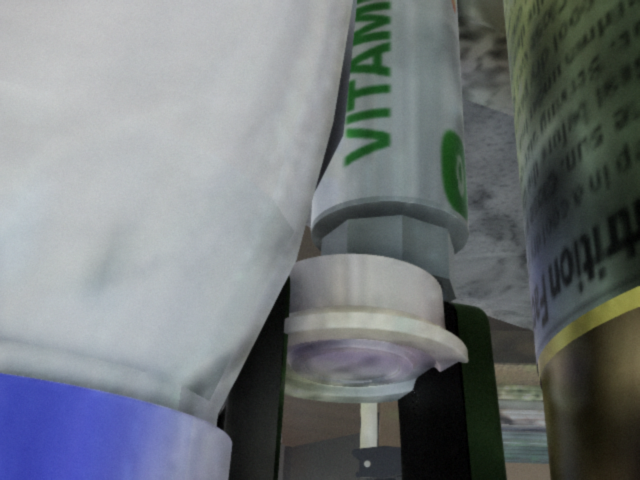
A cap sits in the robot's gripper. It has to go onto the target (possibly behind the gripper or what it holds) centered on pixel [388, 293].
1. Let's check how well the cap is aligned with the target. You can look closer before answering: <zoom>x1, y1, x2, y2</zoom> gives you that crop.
<zoom>80, 50, 470, 440</zoom>
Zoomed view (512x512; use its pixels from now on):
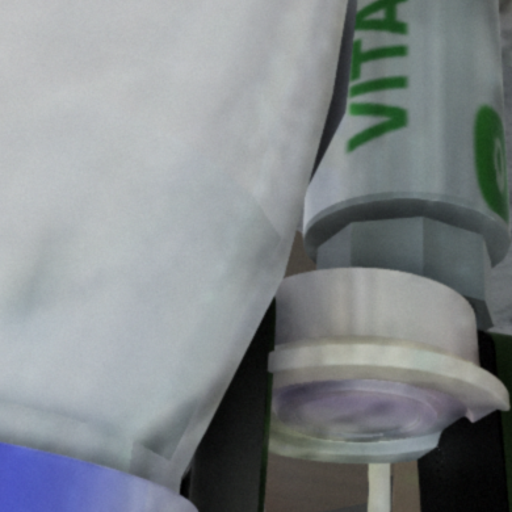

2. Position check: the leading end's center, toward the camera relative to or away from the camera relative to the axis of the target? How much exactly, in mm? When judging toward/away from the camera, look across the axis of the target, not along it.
7 mm toward

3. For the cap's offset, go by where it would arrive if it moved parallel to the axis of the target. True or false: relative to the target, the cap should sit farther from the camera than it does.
True

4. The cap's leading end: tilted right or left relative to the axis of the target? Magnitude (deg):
1° left

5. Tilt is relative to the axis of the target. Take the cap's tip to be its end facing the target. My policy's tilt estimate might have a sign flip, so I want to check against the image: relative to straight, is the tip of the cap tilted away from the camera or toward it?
The tip is tilted away from the camera.

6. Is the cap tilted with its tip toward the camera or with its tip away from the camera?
It's tilted 5° with its tip away from the camera.

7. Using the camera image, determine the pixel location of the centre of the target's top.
(404, 319)

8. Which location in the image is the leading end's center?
(357, 320)

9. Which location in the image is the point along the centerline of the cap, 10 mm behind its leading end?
(357, 397)

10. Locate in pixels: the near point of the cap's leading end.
(354, 263)

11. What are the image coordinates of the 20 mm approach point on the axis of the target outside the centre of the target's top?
(404, 473)

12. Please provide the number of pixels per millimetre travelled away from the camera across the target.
2.7

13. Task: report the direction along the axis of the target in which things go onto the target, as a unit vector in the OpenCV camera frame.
[0.05, -0.90, 0.43]

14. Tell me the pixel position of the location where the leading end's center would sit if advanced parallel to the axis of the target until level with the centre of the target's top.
(358, 298)

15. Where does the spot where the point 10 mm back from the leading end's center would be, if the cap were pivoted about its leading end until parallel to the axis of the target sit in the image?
(355, 399)

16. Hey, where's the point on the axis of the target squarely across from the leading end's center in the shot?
(404, 340)
